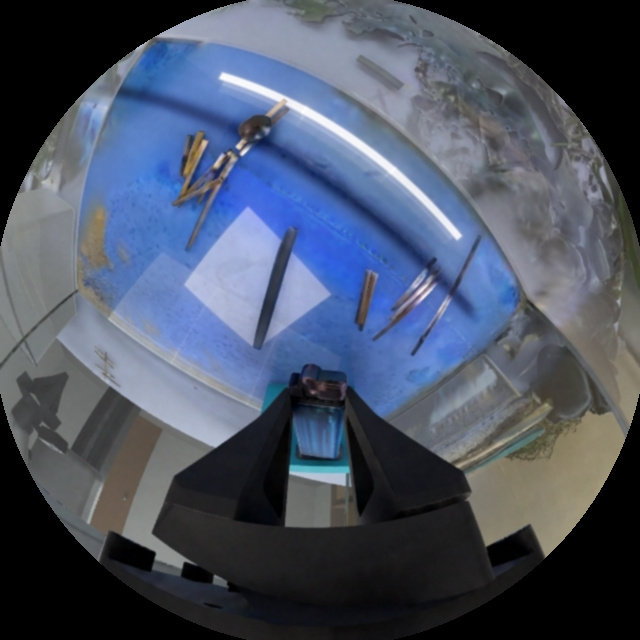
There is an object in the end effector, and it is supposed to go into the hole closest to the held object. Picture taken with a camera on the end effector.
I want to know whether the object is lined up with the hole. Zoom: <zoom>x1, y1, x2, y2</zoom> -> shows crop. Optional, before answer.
<zoom>240, 340, 370, 470</zoom>
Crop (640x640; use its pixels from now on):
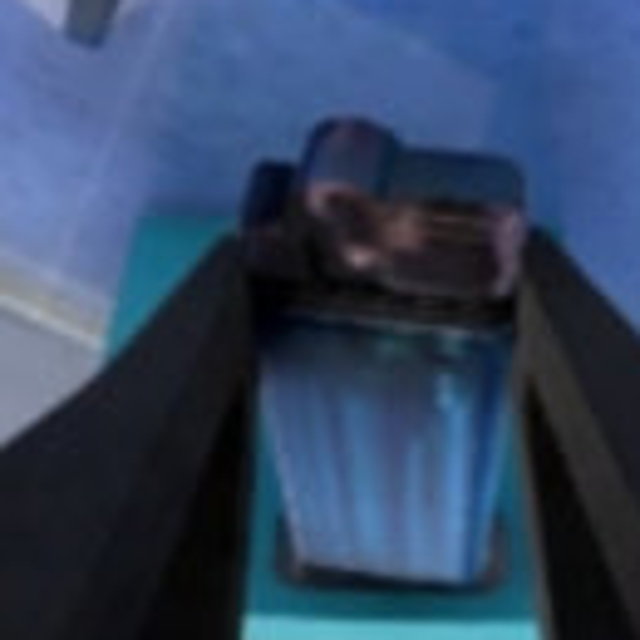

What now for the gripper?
Roll the object 7° counterclockwise, as seen from its rear end. Then push it straight in.

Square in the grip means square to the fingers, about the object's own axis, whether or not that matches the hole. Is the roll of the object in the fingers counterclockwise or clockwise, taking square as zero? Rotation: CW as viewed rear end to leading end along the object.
Clockwise
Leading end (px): (389, 547)
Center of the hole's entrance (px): (391, 549)
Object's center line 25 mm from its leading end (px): (388, 474)
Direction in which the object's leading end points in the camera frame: [0.01, 0.83, 0.55]
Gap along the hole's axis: 1.3 mm
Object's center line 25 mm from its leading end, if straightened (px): (386, 473)
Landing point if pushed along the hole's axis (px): (390, 551)
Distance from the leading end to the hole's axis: 0.4 mm
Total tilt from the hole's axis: 1°
